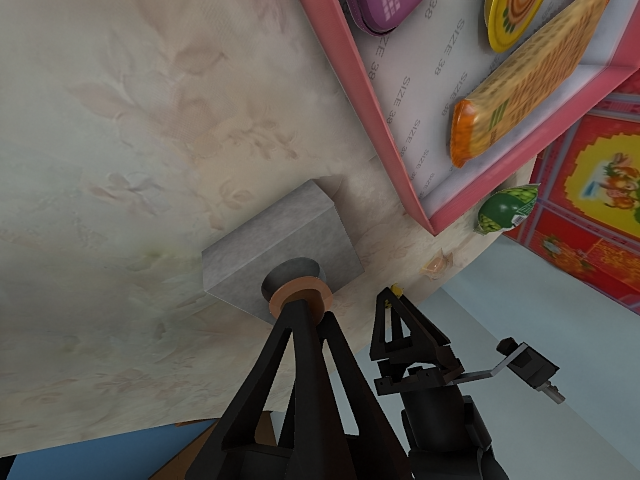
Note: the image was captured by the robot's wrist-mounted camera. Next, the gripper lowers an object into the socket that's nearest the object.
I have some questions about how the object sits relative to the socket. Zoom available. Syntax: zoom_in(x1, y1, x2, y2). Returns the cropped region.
zoom_in(220, 240, 350, 370)
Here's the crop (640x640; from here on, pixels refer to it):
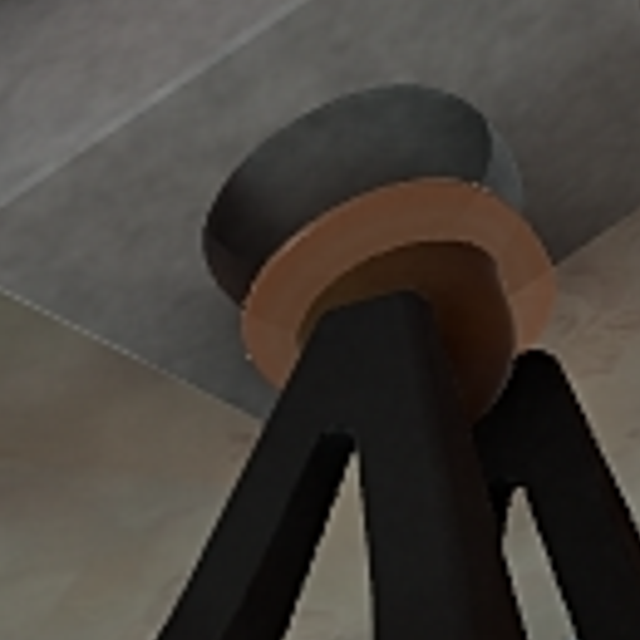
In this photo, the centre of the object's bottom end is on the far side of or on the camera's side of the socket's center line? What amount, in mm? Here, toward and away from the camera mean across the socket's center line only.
9.2 mm to the far side
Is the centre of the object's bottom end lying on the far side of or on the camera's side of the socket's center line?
Far side
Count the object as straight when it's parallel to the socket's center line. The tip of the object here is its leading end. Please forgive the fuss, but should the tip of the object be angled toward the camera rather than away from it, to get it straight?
Yes
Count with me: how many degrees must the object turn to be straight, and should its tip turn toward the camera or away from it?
4 degrees, toward the camera.
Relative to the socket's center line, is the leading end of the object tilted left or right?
Right
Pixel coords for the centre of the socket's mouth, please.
(383, 222)
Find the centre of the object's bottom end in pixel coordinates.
(415, 305)
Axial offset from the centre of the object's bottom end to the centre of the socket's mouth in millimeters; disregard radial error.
7.6 mm
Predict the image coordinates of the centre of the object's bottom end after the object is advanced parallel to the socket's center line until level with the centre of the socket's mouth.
(394, 260)
